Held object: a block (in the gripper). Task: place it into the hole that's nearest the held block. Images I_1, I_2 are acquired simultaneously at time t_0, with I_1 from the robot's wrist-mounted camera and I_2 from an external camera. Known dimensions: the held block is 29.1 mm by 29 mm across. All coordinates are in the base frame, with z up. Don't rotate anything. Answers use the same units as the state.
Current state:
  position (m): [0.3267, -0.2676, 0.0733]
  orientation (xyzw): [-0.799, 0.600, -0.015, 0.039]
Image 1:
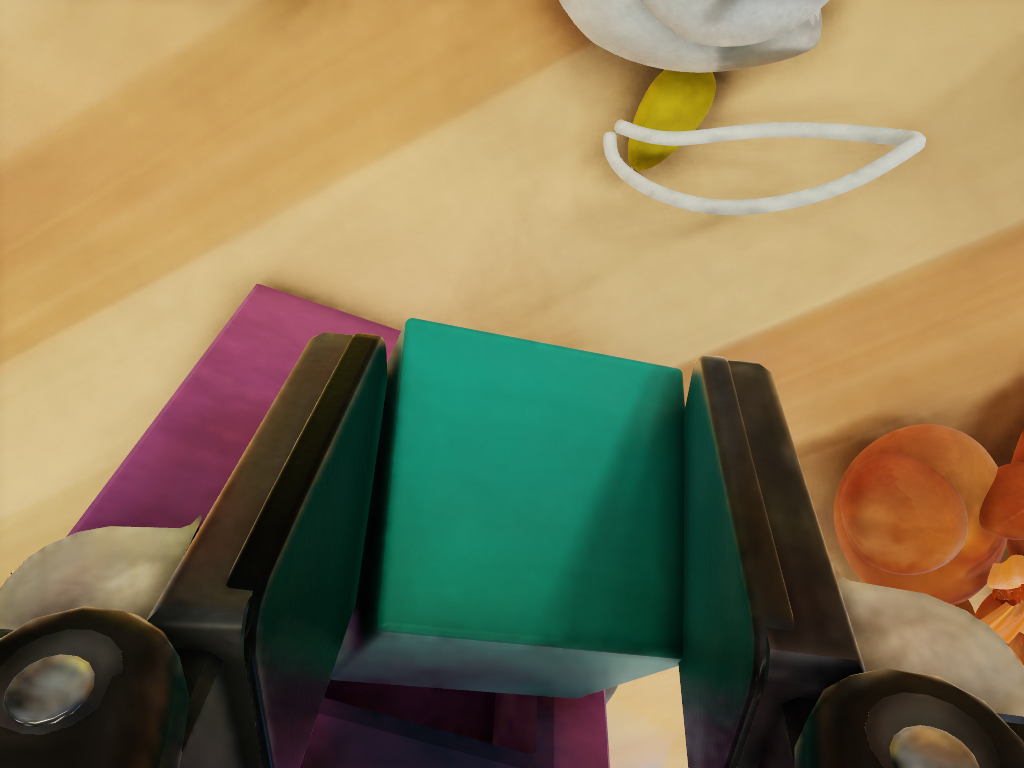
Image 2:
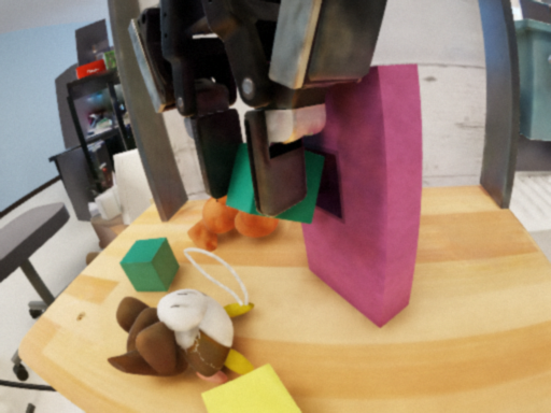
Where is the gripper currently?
[0.3267, -0.2676, 0.0733]
